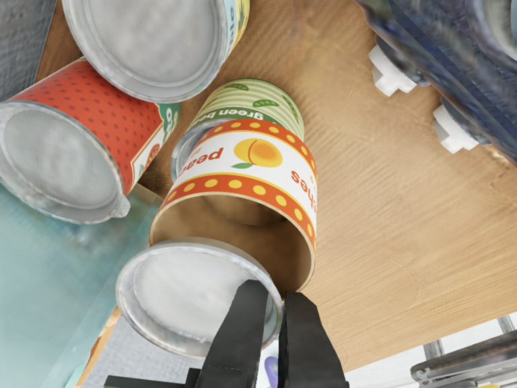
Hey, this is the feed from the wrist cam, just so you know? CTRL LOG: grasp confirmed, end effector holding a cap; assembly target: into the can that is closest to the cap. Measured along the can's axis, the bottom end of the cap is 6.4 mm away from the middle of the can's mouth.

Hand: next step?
Swing the cap's rear end 7 deg farther from the camera, pivoting on its leading end. Move the cap 6.1 mm right and 19.5 mm closer to the camera. Then push it straight in.

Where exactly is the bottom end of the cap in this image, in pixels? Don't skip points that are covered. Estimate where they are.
(204, 293)

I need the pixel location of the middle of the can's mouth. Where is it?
(230, 256)

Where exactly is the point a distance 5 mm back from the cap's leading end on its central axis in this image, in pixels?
(201, 302)

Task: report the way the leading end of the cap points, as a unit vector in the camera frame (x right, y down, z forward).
[0.10, -0.53, 0.84]

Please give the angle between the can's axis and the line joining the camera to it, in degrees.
51

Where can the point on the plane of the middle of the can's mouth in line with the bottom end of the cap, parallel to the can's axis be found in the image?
(208, 280)

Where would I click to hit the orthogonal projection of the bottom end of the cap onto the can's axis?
(227, 269)

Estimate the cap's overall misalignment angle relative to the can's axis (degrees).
7
